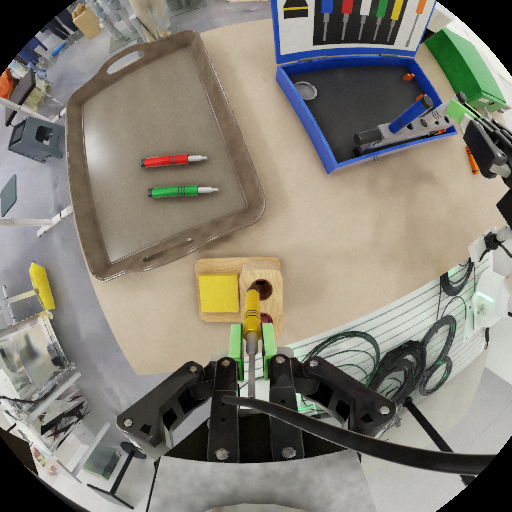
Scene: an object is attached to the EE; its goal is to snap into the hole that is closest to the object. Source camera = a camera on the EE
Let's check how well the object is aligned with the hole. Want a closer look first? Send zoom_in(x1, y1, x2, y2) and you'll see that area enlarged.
zoom_in(210, 260, 310, 360)
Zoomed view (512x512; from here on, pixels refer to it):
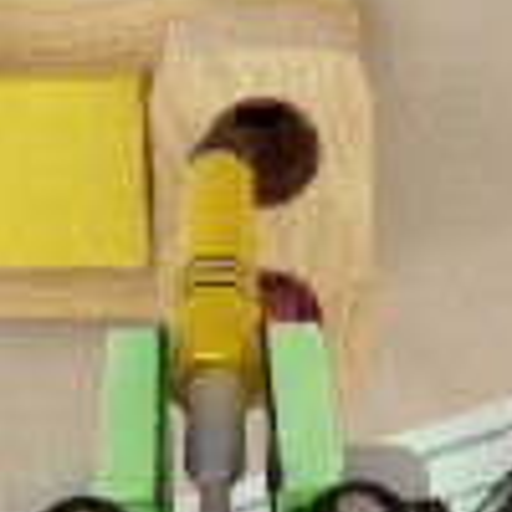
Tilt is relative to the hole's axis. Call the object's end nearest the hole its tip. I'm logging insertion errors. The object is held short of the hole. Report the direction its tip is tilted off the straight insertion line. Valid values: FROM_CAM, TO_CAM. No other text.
TO_CAM
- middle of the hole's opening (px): [262, 153]
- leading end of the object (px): [218, 164]
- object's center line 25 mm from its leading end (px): [217, 223]
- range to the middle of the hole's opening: 22.9 cm
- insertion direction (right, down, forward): [-0.01, -0.12, 0.99]
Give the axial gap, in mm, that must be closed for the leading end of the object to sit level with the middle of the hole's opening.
Hard to tell from this far: probably 0 to 13 mm. A closer look would settle it.
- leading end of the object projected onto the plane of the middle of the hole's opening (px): [218, 152]
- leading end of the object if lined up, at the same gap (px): [264, 164]
